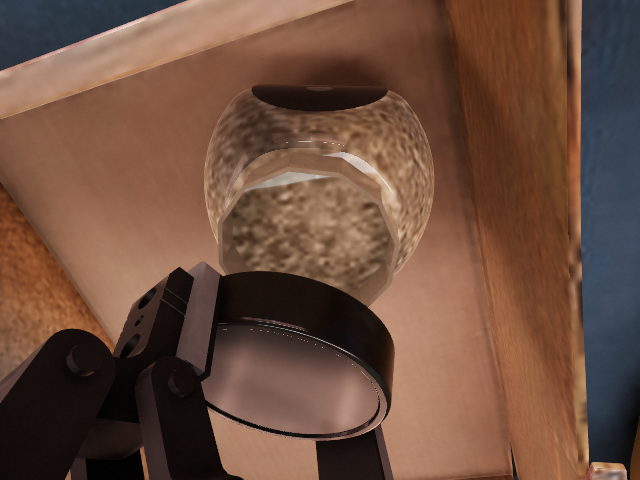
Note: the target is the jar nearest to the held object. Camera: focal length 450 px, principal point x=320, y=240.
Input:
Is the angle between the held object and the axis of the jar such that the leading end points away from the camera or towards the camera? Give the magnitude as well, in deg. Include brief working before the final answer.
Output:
If it were straight, the held object would be seen about 43° from end-on
It's seen about 58° from end-on
Its tail end leans 58 - 43 = 15° away from the camera, so its leading end points towards the camera
Answer: 15° towards
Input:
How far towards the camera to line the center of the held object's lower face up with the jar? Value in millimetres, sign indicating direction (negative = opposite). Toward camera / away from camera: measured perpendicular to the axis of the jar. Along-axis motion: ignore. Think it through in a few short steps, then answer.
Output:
Leading end at x=288, y=341, jar at x=306, y=254
Gap along the axis ≈ 16.7 mm
Pushed straight on, it lands at x=295, y=308
Its miss has a component of 55.0 px away from the camera
Scale that way ≈ 2.46 px/mm
Offset = 55.0 / 2.46 = 22.4 mm
Answer: +22.4
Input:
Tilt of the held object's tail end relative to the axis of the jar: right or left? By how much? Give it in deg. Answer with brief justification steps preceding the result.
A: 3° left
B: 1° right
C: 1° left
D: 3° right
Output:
Leading end at x=288, y=341
10 mm back along its center line: x=281, y=370
If it were straight, that would be at x=284, y=365
The difference has a component of 1.8 px left
At about 3.4 px/mm, that's 1.8 / 3.4 = 0.5 mm
Its tail end leans asin(0.5 / 10) = 3° that way, so its leading end points right
Answer: A
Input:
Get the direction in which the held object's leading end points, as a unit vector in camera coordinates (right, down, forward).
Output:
[0.18, -0.69, 0.71]
